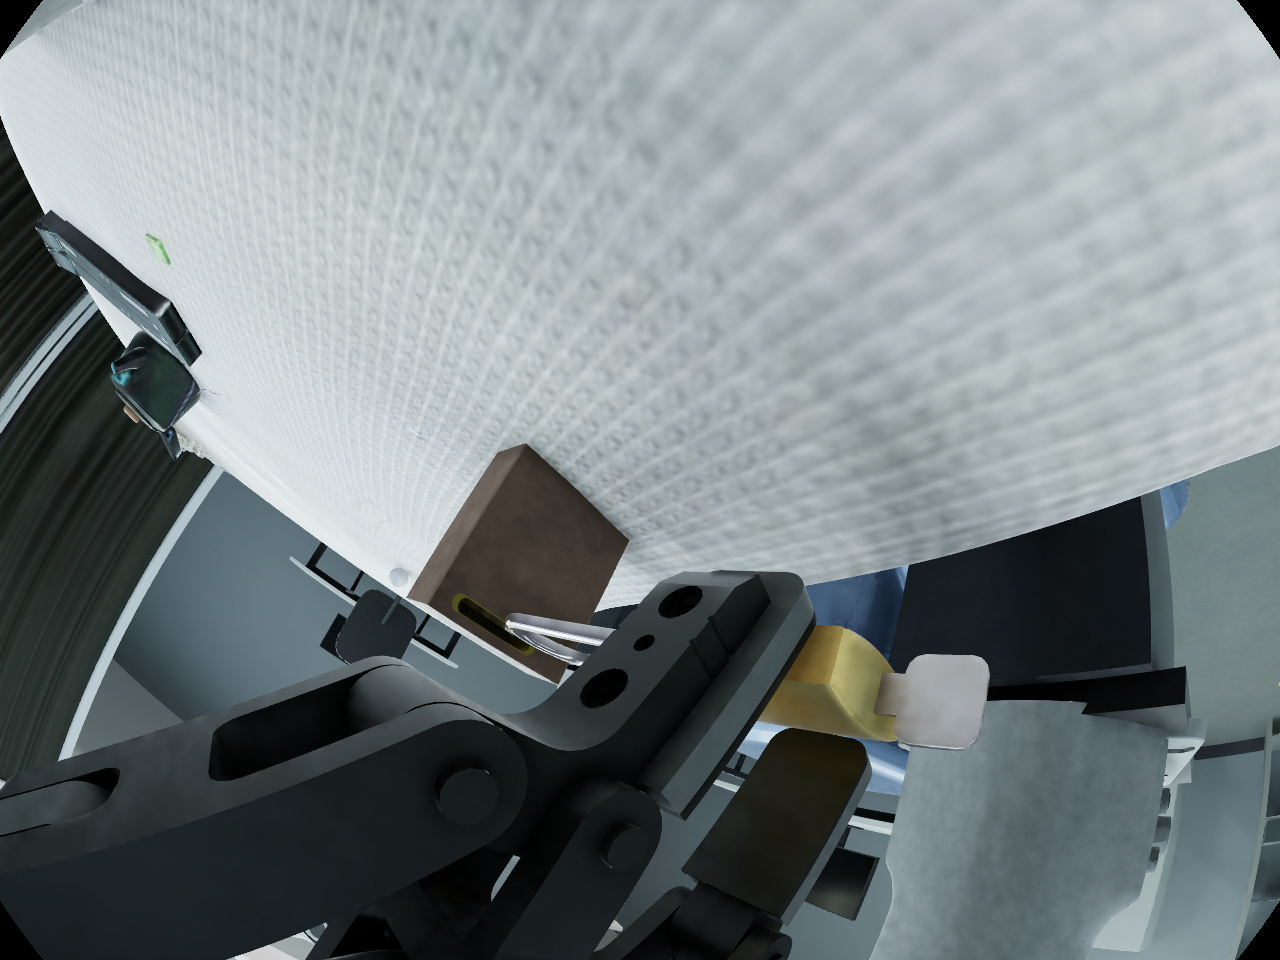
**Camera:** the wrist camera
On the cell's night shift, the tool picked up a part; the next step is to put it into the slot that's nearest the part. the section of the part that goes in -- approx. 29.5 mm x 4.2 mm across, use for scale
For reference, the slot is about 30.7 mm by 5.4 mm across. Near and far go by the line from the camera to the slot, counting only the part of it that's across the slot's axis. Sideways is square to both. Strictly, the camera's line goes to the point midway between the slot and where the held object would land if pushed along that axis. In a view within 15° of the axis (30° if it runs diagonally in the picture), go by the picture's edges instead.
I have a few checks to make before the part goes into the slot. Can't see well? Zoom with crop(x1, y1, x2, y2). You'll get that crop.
crop(370, 430, 810, 870)
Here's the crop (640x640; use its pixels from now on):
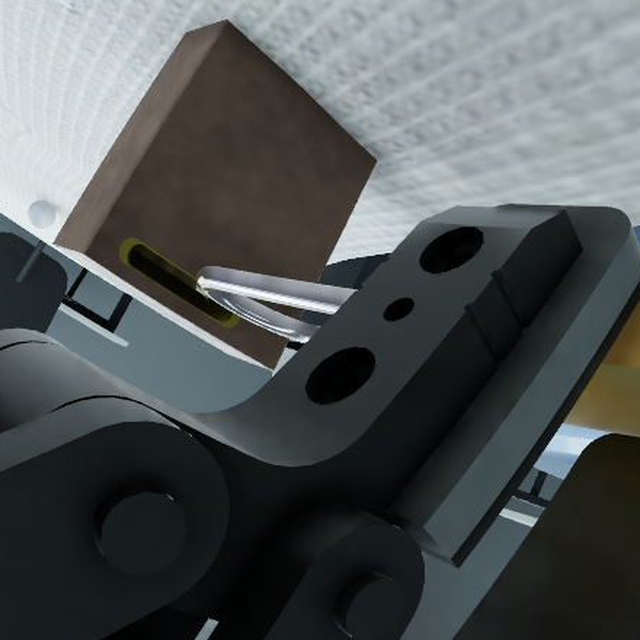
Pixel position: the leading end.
[226, 298]
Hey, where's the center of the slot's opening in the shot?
[182, 285]
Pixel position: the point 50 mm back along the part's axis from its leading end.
[397, 335]
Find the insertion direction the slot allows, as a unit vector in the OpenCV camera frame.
[-0.67, 0.10, 0.73]
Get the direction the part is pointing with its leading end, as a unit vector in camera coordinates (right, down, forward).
[-0.69, 0.11, 0.71]
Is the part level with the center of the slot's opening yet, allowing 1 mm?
No
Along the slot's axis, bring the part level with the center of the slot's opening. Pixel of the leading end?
[181, 286]
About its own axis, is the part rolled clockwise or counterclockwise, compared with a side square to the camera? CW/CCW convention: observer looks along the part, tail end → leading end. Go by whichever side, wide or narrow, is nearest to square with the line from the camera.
Clockwise
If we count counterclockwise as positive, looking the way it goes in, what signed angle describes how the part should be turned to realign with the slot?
-2°
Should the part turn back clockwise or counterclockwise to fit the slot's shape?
clockwise
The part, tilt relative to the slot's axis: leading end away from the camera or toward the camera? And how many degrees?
Toward, 1°
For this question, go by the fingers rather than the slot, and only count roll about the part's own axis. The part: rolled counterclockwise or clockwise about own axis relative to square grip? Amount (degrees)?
Counterclockwise, 21°
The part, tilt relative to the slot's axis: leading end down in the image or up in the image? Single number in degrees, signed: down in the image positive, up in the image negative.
1
